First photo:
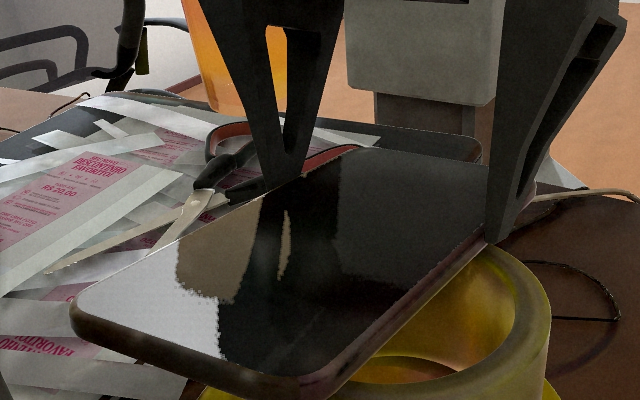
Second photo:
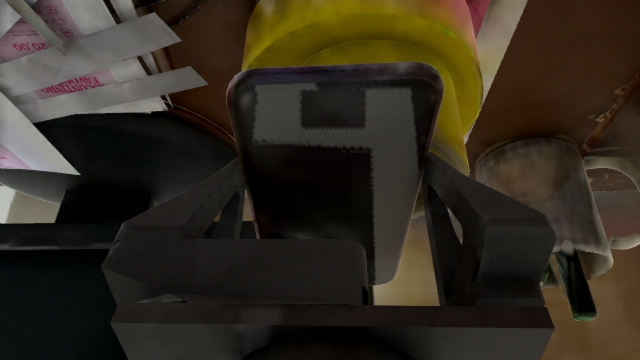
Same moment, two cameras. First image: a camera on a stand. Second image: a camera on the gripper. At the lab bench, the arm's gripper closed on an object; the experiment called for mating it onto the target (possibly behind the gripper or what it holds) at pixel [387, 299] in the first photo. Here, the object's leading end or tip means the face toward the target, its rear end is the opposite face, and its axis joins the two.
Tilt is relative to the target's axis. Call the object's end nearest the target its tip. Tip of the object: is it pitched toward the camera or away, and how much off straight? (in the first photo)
Toward, 6°
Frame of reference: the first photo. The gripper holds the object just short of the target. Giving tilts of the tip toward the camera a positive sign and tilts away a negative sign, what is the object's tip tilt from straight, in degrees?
+6°
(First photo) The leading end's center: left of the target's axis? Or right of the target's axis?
left
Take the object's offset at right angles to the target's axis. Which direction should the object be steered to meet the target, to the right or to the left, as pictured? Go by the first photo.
It should be steered to the right.
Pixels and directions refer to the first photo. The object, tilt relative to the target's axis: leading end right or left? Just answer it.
left
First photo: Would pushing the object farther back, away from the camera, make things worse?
Yes
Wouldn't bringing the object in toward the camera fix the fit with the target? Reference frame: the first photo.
Yes
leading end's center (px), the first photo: [344, 249]
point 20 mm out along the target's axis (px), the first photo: [385, 243]
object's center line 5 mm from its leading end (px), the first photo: [344, 234]
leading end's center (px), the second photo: [333, 196]
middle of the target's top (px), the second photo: [369, 184]
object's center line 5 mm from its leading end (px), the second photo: [333, 205]
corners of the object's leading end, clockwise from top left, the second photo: [222, 59], [446, 58], [397, 276], [268, 275]
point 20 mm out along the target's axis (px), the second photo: [370, 221]
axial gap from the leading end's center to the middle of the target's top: 10.1 mm
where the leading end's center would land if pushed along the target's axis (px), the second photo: [333, 178]
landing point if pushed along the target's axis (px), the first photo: [346, 276]
